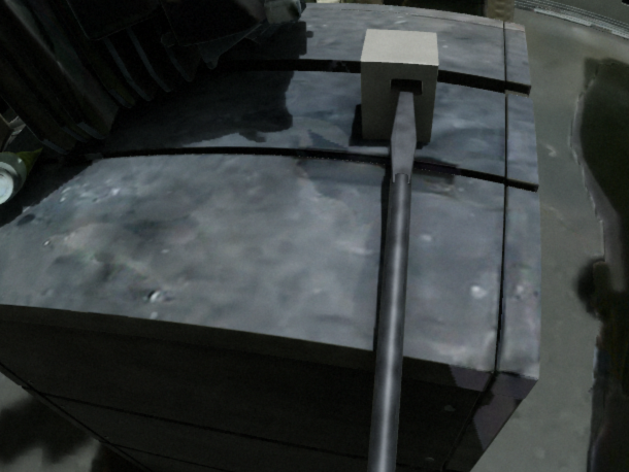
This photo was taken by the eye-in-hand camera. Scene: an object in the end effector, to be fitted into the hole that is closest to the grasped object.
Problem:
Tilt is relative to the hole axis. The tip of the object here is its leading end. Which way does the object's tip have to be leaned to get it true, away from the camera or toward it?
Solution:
Away
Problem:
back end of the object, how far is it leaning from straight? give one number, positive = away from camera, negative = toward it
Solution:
+7°
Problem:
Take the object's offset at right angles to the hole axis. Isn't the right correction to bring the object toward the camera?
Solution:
Yes
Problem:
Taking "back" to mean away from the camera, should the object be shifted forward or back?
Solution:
forward
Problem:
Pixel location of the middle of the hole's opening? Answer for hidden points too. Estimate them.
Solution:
(406, 87)
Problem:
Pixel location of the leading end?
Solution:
(406, 92)
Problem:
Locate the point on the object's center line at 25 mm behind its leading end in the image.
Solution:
(404, 133)
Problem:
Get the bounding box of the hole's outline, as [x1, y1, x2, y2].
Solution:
[389, 78, 423, 95]
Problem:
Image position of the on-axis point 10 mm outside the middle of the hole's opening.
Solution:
(405, 99)
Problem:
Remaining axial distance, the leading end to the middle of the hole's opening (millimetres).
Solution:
0.5 mm
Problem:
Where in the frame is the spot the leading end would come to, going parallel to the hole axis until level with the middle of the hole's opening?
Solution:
(406, 91)
